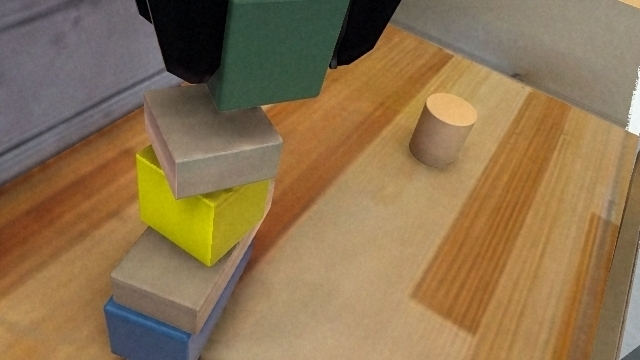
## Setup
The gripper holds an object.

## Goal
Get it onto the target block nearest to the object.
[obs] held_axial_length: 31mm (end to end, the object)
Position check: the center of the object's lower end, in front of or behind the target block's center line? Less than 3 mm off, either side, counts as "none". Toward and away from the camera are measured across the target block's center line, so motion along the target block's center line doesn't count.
behind
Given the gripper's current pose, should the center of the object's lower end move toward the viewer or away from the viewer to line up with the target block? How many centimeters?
toward, 0.40 cm
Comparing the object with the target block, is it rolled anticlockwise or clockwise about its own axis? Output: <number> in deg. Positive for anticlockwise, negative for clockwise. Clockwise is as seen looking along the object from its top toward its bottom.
-0.7
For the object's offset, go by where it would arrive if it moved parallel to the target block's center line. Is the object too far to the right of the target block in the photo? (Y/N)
Y
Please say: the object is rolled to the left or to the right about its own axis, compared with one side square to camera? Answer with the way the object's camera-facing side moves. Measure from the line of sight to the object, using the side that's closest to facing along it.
right
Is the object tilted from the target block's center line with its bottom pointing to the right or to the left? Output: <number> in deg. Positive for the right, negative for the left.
-2.1
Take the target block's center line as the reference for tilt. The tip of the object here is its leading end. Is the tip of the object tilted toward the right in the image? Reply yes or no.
no
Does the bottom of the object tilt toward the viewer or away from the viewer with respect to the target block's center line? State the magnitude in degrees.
away, 7.1 degrees
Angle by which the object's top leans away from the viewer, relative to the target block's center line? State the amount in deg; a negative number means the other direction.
-7.1
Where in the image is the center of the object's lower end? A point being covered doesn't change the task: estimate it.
(249, 65)
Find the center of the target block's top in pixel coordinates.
(212, 114)
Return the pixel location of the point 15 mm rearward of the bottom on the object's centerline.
(257, 16)
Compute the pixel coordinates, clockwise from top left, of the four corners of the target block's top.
(141, 89), (243, 77), (285, 140), (174, 161)
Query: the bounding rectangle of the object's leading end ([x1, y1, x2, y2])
[180, 25, 320, 114]
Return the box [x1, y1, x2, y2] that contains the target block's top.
[141, 77, 285, 161]
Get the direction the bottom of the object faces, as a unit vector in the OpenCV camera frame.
[-0.23, 0.61, 0.76]
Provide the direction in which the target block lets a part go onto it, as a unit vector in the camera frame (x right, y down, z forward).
[-0.19, 0.71, 0.68]
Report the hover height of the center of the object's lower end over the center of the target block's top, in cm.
1.40 cm
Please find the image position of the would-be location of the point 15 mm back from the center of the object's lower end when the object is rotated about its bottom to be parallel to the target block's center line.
(255, 11)
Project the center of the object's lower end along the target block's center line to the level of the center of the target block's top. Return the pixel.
(244, 109)
